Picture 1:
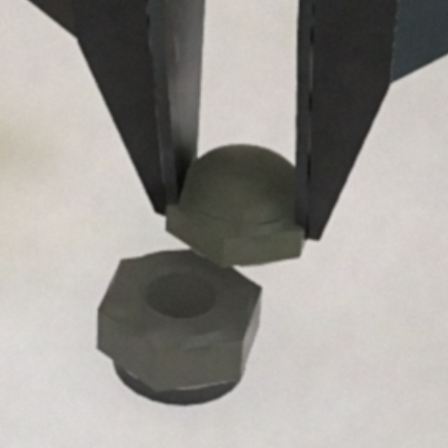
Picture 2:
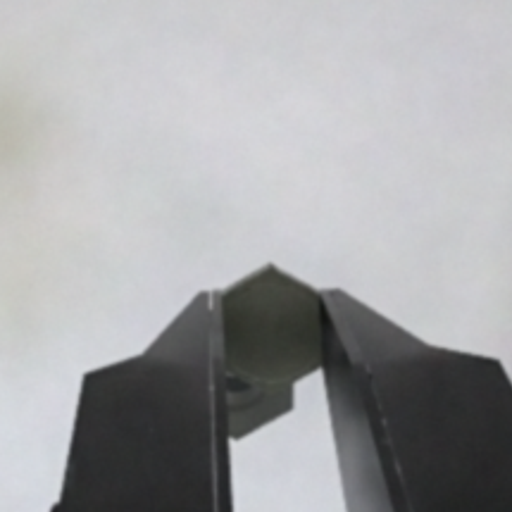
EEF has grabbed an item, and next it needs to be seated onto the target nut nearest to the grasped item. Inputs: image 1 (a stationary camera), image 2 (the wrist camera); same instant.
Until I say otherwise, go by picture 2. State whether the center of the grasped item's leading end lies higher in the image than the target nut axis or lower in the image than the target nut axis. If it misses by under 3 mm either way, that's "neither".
higher
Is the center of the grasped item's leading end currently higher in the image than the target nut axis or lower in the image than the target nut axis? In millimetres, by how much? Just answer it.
higher, 7.4 mm
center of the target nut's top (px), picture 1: (181, 290)
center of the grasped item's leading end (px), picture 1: (240, 228)
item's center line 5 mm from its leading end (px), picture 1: (243, 185)
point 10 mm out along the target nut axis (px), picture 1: (186, 205)
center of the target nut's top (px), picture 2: (236, 378)
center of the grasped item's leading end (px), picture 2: (269, 324)
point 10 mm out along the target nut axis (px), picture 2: (239, 402)
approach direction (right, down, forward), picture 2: [0.05, -0.15, 0.99]
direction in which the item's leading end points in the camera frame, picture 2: [0.05, -0.15, 0.99]
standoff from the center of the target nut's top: 3.0 mm
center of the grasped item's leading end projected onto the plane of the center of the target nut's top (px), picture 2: (267, 319)
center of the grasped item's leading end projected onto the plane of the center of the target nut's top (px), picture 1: (238, 253)
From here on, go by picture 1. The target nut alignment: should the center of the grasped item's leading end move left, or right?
left
